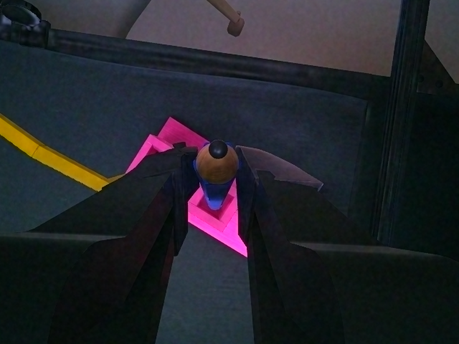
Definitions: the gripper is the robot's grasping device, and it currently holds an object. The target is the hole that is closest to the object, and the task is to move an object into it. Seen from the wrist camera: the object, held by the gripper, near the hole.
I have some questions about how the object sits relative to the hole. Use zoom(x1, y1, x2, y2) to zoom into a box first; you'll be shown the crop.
zoom(150, 140, 250, 240)
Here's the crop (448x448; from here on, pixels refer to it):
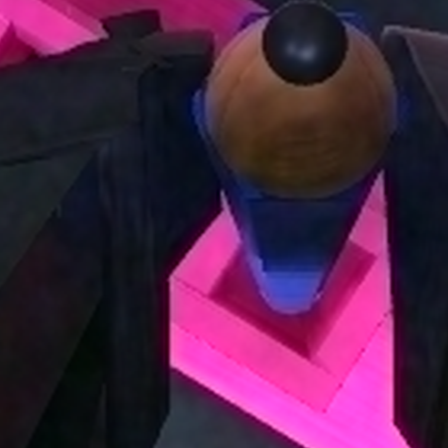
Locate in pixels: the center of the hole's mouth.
(291, 277)
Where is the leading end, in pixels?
(291, 282)
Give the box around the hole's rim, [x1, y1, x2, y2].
[209, 195, 373, 358]
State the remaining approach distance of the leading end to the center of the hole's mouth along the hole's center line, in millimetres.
Hard to tell when looking along the axis: roughly 0 to 21 mm. A look from the side would settle it.
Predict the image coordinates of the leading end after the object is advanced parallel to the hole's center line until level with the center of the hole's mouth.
(290, 280)
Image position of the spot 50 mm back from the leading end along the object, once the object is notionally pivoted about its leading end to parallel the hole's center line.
(308, 335)
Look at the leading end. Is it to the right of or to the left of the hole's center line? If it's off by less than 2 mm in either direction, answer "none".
none
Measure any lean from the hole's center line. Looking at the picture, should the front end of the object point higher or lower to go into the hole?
higher
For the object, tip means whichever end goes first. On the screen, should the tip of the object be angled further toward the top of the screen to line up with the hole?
Yes
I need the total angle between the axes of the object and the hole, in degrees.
11°
